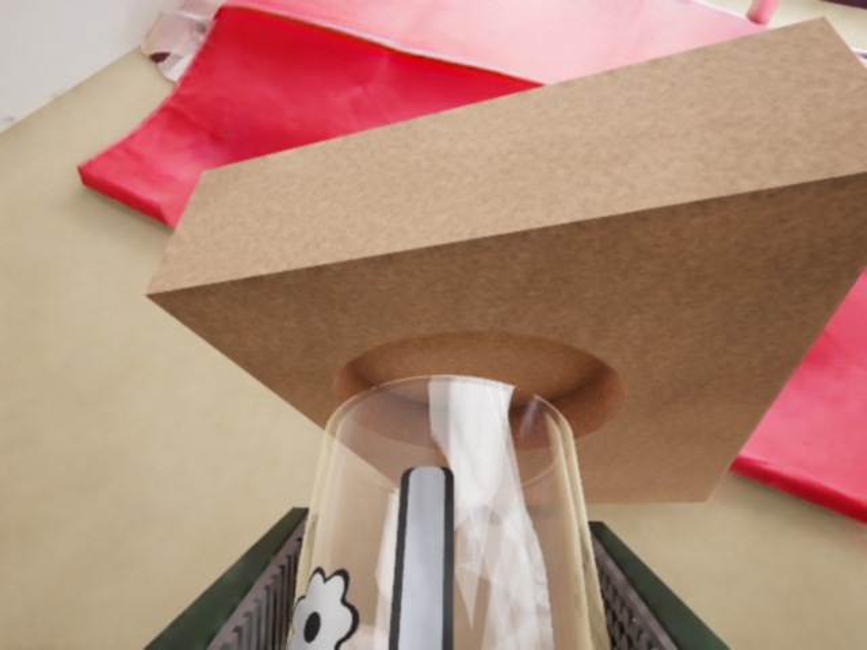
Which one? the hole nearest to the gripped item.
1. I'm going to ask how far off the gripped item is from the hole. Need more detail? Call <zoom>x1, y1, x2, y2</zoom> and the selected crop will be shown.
<zoom>180, 120, 710, 650</zoom>
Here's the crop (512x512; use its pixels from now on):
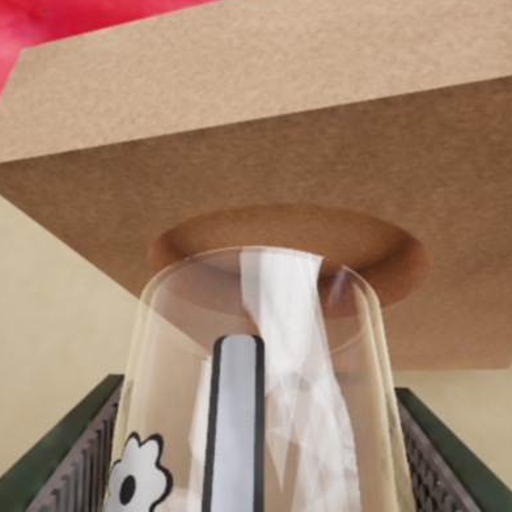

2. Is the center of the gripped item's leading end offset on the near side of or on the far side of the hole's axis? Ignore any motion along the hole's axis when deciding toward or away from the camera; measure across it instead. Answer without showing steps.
Far side

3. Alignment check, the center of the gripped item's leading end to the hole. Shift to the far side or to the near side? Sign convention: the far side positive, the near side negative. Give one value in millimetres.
-14.9

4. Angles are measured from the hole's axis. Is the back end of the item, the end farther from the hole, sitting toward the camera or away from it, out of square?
Toward the camera

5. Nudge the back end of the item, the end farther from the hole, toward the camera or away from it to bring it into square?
Away from it

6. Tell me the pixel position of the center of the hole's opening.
(284,276)

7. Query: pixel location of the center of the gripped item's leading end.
(258,316)

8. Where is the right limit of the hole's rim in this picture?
(424,281)

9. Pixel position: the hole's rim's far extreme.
(281,320)

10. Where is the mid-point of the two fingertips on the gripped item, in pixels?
(256,414)

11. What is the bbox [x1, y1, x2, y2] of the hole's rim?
[147, 203, 430, 320]

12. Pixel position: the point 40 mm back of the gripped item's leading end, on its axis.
(256,470)

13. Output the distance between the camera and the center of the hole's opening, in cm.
12.8 cm

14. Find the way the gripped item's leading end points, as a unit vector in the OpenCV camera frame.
[0.03, -0.73, 0.69]

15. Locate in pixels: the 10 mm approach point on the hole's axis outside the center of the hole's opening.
(284,312)

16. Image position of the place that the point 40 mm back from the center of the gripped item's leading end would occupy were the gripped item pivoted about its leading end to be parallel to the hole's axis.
(253,475)

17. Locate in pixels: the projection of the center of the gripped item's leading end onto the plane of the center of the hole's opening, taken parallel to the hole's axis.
(259,295)

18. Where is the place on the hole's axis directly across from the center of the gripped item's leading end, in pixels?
(284,298)

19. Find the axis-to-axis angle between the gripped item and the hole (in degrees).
10.6°
